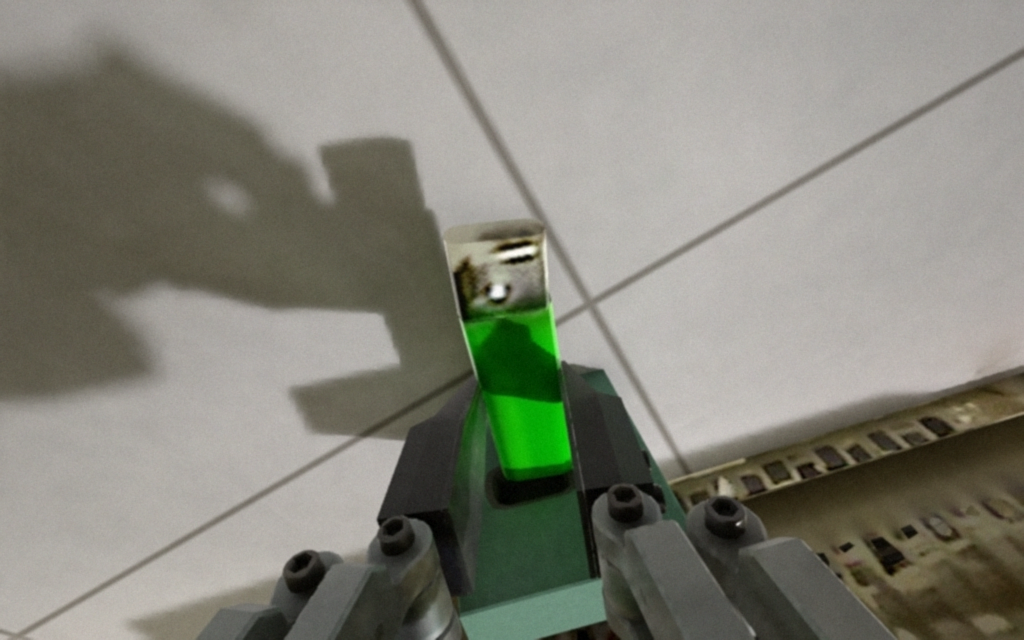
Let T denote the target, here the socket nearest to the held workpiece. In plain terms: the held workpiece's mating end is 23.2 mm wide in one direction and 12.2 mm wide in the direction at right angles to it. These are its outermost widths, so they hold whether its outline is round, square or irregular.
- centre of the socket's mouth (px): [530, 479]
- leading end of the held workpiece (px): [537, 462]
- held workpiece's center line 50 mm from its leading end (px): [513, 337]
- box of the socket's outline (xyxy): [492, 456, 570, 504]
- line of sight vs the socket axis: 38 degrees
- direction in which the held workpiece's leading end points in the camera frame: [0.16, 0.82, 0.54]
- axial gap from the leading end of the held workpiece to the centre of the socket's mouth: 3.8 mm
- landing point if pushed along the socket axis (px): [539, 469]
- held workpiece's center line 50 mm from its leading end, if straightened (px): [516, 337]

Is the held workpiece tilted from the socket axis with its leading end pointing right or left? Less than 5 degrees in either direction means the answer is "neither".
neither

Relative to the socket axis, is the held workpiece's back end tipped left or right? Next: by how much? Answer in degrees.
left, 1 degree

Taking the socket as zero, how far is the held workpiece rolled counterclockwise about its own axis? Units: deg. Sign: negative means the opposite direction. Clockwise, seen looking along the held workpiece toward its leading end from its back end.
-7

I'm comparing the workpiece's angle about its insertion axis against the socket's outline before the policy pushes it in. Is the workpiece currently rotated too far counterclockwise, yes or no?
No.

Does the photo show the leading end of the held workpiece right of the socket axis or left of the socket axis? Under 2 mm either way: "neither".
right

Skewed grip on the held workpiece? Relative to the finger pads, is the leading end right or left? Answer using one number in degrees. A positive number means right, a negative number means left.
-1

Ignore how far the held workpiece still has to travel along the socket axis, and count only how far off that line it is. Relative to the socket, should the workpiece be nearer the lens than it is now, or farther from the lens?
Nearer

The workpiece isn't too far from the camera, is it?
Yes, it is.

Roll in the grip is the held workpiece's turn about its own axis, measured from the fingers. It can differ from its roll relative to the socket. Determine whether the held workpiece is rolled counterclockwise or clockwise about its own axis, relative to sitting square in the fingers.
counterclockwise
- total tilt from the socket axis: 1 degree
